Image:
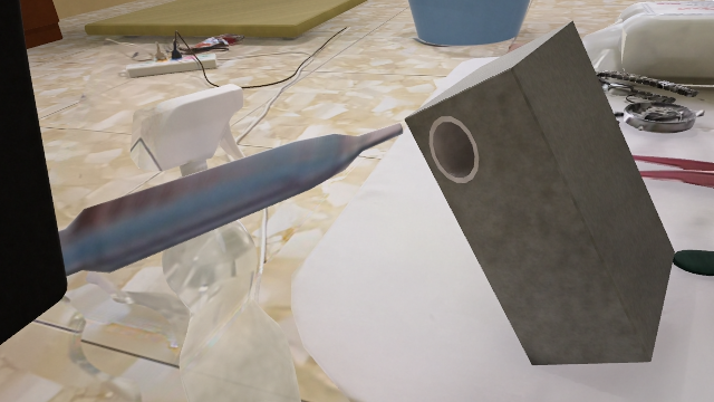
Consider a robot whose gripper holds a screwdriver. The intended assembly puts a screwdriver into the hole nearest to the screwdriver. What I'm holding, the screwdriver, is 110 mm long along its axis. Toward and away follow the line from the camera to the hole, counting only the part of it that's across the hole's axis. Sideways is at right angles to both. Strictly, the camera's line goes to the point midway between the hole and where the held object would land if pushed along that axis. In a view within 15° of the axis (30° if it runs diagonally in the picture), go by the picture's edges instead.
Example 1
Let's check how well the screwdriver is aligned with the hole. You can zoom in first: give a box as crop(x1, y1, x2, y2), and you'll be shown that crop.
crop(240, 0, 520, 280)
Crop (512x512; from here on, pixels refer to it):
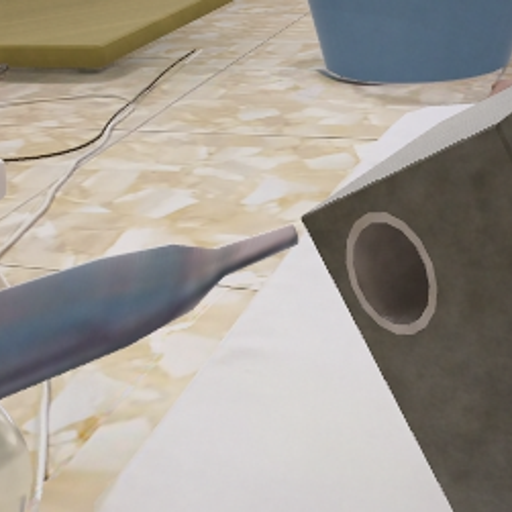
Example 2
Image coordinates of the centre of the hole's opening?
[390, 274]
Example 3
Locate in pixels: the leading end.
[294, 234]
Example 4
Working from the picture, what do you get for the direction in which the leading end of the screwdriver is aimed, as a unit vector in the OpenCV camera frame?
[0.68, -0.32, 0.66]
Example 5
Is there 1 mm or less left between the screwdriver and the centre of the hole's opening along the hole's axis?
no
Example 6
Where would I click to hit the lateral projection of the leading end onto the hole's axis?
[353, 307]
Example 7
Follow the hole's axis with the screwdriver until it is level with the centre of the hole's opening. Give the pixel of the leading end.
[335, 206]
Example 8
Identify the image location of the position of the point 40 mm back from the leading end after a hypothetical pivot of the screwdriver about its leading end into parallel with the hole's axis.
[99, 371]
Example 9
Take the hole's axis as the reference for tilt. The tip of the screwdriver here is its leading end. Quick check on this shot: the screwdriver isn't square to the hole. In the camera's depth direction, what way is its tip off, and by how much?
Toward the camera, 3°
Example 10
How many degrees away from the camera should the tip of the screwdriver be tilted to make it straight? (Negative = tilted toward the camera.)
3°
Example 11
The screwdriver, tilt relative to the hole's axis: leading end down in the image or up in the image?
down
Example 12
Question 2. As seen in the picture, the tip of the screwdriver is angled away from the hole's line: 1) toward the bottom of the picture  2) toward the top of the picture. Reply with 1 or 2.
1
